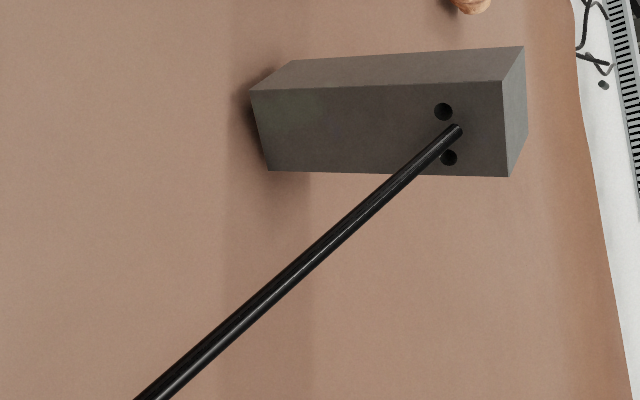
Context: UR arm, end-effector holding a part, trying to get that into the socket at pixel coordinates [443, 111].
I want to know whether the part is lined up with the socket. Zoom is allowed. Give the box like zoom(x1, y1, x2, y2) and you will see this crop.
zoom(410, 60, 510, 160)
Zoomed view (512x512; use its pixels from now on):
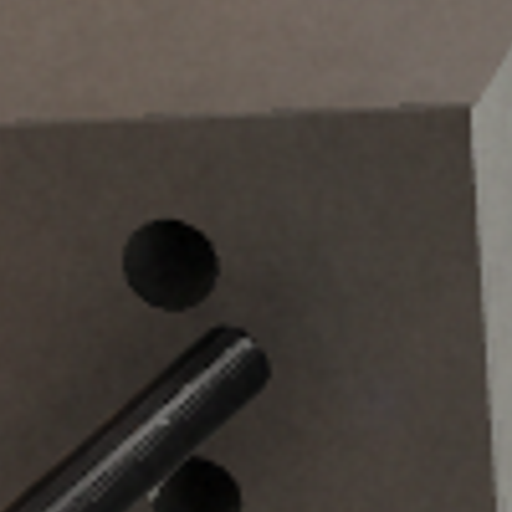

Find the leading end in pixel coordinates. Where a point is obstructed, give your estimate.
(233, 361)

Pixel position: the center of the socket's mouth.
(170, 265)

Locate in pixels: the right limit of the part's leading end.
(270, 374)

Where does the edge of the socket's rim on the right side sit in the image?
(218, 273)

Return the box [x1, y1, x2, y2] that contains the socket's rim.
[122, 218, 219, 310]

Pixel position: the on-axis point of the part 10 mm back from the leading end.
(159, 427)

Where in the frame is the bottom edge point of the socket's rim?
(165, 310)

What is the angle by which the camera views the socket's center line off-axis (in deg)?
27

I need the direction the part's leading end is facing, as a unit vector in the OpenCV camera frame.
[0.63, -0.51, 0.58]

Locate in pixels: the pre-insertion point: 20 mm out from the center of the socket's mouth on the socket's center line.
(88, 377)

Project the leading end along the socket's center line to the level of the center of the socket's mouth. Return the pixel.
(251, 334)

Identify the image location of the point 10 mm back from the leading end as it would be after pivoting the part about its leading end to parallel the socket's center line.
(195, 420)

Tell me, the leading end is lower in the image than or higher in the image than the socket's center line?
lower

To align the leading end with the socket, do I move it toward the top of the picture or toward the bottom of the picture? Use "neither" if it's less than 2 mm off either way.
up

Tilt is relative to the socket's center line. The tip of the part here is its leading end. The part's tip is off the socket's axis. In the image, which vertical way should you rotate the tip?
Down

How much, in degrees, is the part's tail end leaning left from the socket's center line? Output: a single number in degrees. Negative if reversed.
14

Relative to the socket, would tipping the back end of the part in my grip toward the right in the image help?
Yes
